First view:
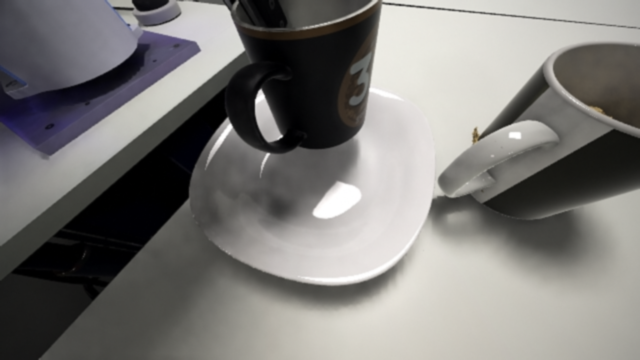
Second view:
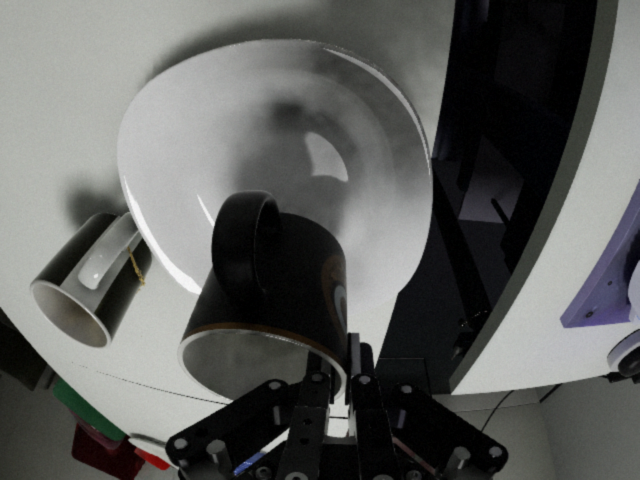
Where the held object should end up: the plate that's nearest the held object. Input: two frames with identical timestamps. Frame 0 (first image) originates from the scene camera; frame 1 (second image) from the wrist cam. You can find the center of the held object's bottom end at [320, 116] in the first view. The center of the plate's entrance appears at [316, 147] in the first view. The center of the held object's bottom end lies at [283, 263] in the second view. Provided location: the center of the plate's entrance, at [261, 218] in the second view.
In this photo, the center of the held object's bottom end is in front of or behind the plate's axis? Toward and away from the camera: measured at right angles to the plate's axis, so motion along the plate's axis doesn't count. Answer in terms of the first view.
behind
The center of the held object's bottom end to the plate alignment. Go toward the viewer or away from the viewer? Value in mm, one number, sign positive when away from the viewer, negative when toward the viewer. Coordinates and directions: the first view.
-35
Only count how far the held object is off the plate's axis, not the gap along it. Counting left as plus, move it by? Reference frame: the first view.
8 mm
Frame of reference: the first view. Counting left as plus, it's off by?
-8 mm
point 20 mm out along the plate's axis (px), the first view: [313, 131]
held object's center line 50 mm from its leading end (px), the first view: [313, 63]
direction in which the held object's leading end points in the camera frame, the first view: [0.10, 0.50, 0.86]
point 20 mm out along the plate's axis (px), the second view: [254, 237]
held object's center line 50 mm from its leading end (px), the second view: [271, 320]
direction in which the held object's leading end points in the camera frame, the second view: [0.06, -0.62, 0.78]
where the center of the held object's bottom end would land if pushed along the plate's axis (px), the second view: [284, 259]
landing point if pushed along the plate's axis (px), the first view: [320, 119]
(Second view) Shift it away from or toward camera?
Toward
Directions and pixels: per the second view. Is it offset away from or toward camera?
Away
